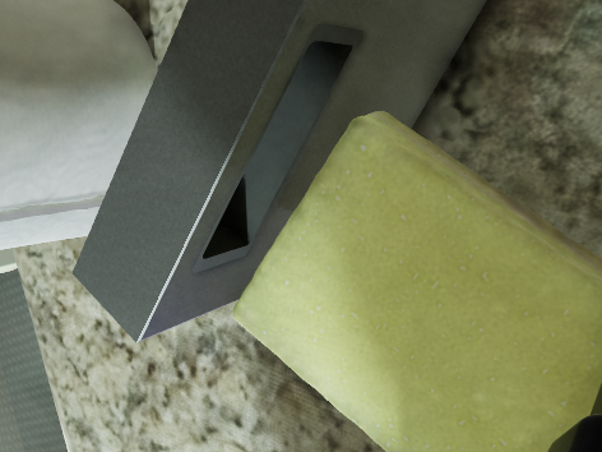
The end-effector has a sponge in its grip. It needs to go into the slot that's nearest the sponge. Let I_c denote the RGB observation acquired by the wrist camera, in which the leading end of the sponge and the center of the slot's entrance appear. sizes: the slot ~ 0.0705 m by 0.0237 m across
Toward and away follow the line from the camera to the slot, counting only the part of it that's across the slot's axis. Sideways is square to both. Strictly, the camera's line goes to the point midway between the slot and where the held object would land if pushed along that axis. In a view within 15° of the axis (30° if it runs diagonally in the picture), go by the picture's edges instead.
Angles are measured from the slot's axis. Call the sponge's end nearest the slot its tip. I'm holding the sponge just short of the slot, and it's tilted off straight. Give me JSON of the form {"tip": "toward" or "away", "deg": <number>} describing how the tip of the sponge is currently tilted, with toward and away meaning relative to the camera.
{"tip": "toward", "deg": 8.6}
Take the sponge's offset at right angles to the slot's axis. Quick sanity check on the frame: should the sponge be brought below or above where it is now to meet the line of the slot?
Above
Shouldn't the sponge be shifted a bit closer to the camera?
Yes
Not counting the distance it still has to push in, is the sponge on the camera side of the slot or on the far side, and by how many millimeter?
On the far side, 4 mm.
